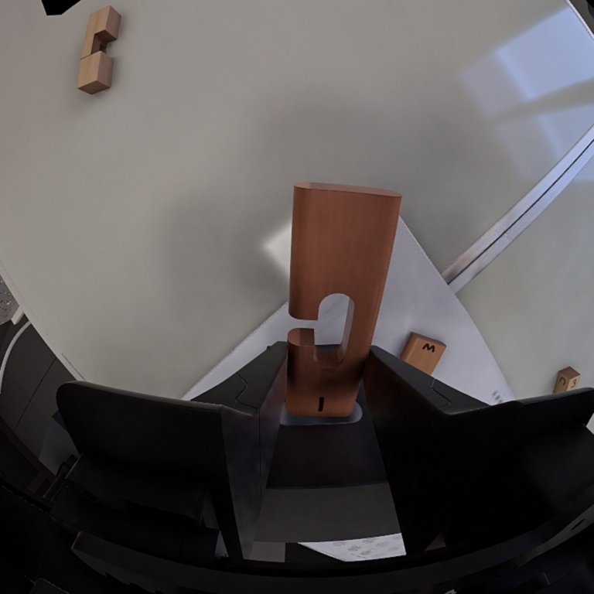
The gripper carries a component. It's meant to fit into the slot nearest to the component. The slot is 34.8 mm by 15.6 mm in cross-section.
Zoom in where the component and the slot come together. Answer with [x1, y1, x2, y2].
[140, 130, 500, 490]
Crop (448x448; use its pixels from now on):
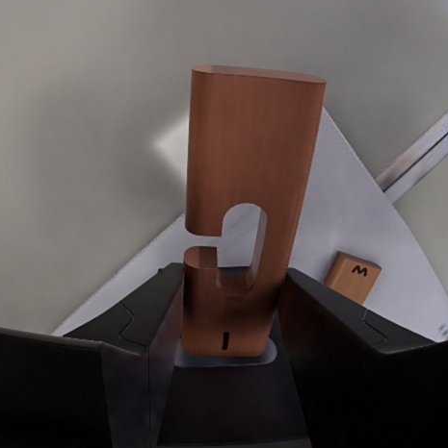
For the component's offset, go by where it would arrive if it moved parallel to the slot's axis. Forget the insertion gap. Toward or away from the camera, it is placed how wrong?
Too much toward the camera
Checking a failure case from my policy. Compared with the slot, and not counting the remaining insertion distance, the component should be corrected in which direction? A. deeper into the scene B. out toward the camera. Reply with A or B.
A
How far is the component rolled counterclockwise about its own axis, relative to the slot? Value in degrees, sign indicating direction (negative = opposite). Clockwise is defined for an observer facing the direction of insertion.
-1
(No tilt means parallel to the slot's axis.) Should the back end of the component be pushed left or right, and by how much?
Left, 5°
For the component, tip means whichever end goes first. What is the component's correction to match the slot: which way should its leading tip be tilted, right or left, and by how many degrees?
Right, 5 degrees
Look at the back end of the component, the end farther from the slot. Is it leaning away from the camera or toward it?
Toward it
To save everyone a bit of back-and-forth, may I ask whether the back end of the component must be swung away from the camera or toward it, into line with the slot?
Away
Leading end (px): [222, 345]
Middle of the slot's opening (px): [223, 350]
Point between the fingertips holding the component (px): [225, 282]
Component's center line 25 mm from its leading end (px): [231, 295]
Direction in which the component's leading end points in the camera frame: [-0.05, 0.85, 0.53]
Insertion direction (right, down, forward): [0.03, 0.96, 0.29]
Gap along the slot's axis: 3.9 mm
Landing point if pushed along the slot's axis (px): [222, 353]
